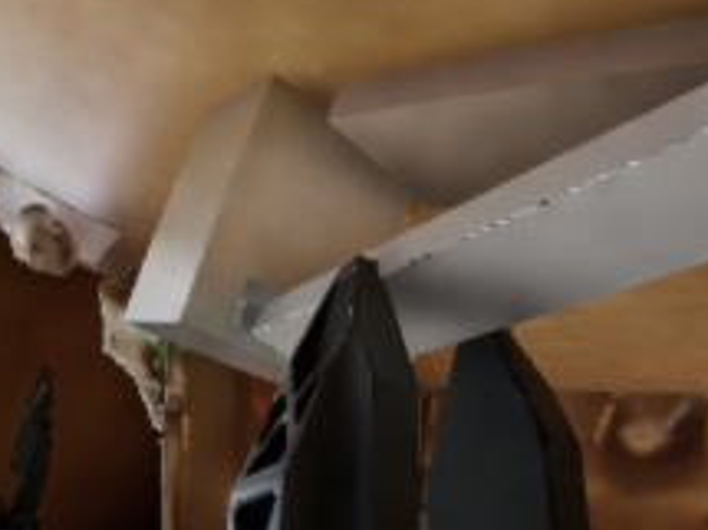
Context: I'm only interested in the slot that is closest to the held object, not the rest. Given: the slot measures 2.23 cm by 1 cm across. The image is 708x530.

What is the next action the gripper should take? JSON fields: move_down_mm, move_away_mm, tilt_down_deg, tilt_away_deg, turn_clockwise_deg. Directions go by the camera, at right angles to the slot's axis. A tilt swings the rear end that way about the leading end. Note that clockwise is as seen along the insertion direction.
{"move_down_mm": -5.1, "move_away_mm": -2.0, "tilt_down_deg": 11, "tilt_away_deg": 3, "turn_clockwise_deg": -11}
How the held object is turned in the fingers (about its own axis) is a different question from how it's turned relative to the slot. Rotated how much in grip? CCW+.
-14°
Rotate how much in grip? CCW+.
+14°
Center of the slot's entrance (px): (283, 319)
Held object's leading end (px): (295, 343)
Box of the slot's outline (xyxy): [232, 277, 331, 358]
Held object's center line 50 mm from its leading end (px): (441, 289)
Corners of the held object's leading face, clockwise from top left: (265, 303), (338, 351), (326, 382), (250, 334)
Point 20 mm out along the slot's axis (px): (335, 319)
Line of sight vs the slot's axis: 30°
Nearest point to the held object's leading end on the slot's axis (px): (288, 319)
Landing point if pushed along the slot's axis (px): (291, 343)
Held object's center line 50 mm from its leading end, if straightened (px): (456, 349)
